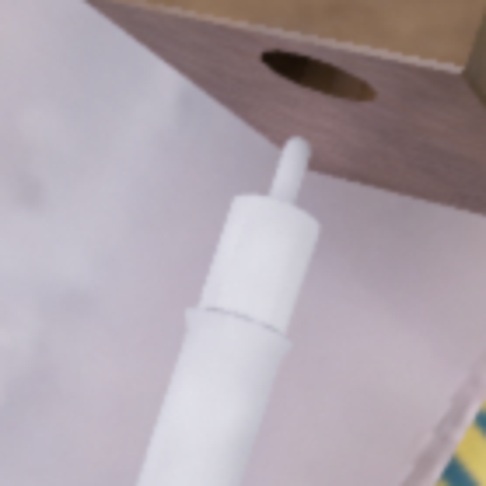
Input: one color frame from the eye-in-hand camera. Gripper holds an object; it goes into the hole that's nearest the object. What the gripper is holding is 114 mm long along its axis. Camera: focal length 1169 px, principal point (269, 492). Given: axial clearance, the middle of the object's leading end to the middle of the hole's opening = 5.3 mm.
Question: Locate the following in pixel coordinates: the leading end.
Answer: (301, 138)
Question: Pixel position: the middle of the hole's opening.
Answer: (318, 76)
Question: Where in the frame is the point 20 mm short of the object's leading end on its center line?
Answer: (242, 318)
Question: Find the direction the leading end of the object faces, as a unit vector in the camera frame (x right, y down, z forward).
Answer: [0.31, -0.95, 0.05]
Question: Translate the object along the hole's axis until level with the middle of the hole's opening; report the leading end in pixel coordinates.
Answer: (317, 88)
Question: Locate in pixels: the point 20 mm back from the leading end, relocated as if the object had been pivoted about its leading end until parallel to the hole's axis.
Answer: (240, 321)
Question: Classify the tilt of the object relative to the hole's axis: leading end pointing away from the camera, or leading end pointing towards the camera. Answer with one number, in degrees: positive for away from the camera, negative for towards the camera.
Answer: 9
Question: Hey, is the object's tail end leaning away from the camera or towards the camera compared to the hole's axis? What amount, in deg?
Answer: 9 degrees towards
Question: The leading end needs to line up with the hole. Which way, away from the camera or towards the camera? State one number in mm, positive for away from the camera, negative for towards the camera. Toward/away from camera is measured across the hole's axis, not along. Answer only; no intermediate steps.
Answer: -5.0
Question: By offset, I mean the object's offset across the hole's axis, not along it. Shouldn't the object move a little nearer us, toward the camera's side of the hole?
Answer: Yes
